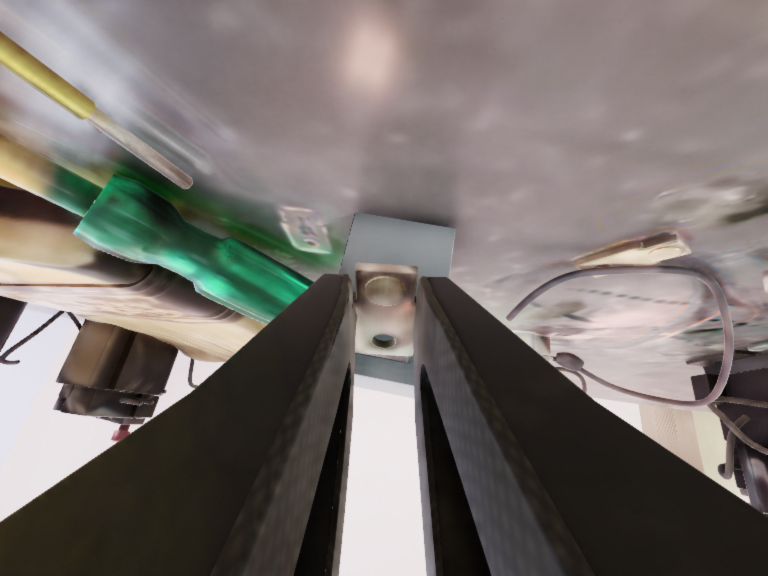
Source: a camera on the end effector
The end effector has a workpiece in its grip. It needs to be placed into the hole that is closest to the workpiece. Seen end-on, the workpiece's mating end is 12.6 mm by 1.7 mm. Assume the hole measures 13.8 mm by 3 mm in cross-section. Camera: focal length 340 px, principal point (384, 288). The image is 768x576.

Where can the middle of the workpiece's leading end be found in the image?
(383, 351)
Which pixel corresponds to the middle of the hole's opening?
(381, 351)
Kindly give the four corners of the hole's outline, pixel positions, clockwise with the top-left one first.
(355, 340), (409, 350), (407, 362), (352, 352)
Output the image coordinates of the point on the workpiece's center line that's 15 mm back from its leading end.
(385, 308)
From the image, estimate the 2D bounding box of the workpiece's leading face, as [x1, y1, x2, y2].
[353, 346, 412, 357]
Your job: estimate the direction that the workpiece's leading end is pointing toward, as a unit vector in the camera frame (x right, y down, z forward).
[-0.02, 0.67, 0.75]
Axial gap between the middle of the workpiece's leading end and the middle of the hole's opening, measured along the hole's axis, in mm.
Unclear from nearly end-on: probably 1 to 12 mm. A look from the side would help.
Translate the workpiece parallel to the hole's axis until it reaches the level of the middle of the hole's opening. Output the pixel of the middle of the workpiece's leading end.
(383, 359)
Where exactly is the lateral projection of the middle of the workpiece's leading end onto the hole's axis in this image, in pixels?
(381, 342)
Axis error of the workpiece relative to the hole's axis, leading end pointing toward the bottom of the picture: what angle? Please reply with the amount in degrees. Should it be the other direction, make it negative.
19
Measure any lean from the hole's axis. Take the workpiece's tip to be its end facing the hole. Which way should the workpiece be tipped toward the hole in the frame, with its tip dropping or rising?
rising
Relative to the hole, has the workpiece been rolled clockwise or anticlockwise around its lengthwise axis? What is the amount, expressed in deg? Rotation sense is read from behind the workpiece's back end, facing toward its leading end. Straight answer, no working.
7° anticlockwise
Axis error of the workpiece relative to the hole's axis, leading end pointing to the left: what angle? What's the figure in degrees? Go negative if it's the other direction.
1
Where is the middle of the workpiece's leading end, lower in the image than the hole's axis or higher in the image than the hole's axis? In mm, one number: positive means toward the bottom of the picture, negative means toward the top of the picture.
2.0
